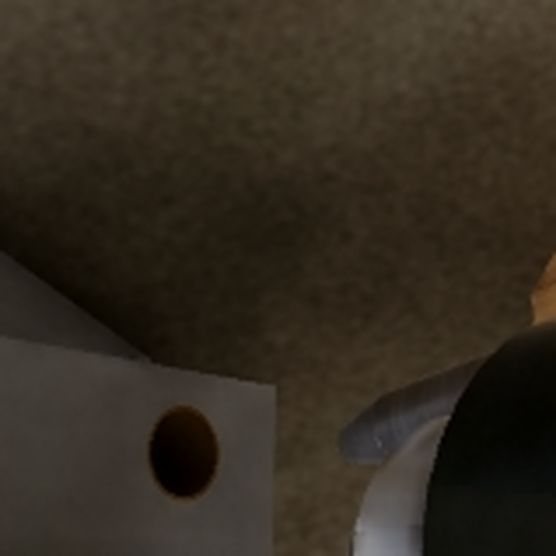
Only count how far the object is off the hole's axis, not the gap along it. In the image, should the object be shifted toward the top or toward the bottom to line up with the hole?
Toward the top
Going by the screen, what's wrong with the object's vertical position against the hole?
It's low
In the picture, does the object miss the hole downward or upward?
It misses downward in the picture.
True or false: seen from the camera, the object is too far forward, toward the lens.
True
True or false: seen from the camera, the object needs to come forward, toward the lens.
False
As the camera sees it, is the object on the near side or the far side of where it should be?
the near side
